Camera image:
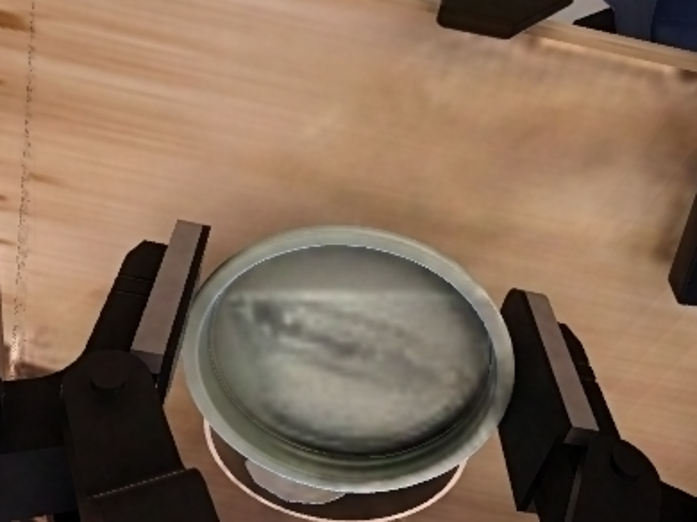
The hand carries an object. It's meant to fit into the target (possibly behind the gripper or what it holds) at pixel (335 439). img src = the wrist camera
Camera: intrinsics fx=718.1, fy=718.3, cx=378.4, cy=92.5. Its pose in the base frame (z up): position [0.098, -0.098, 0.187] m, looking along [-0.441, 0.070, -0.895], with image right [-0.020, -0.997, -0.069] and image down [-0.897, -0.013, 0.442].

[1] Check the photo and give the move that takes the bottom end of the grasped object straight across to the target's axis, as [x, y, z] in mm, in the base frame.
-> [-33.9, 5.0, 0.0]
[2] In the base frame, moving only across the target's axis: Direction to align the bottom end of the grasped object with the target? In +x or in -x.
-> -x
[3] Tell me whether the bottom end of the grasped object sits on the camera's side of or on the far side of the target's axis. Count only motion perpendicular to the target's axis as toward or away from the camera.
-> Camera's side
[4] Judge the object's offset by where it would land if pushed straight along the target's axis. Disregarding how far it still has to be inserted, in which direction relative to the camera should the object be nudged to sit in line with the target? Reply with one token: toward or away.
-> away
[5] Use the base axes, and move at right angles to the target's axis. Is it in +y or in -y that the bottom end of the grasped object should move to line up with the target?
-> +y
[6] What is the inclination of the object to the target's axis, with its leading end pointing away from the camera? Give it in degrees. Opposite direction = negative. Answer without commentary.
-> 4
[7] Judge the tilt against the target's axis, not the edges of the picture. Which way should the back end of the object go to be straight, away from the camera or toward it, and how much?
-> Away from the camera, 4 degrees.
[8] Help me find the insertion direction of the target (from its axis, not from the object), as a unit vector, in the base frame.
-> [0.00, 0.00, -1.00]
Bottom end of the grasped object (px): (349, 343)
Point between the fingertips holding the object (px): (355, 293)
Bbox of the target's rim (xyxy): [208, 345, 463, 521]
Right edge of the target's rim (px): (463, 458)
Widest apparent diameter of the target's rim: 256 px
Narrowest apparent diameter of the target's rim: 173 px
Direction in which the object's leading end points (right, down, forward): [0.06, -0.38, 0.92]
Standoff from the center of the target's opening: 0.0034 m
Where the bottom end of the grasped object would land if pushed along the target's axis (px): (351, 331)
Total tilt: 4 deg
